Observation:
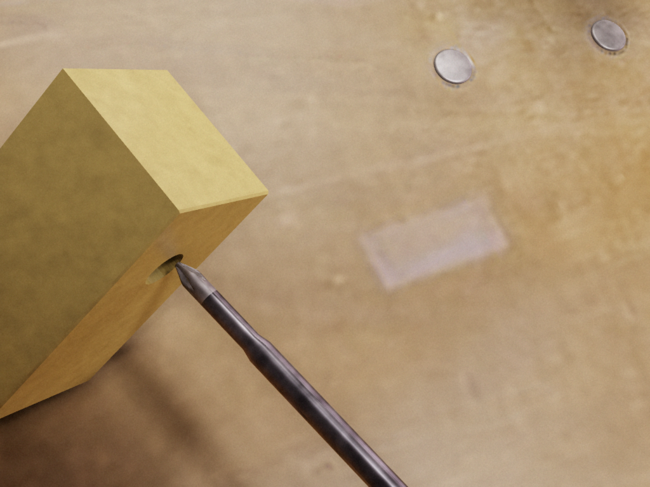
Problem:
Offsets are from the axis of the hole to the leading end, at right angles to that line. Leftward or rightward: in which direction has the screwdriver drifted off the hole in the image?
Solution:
Rightward
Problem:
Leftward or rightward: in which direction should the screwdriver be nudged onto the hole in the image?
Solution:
Leftward
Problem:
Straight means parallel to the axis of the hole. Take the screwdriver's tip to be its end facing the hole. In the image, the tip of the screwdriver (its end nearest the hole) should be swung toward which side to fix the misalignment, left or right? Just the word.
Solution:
right
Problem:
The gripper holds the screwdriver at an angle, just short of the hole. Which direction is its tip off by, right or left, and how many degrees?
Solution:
Left, 4 degrees
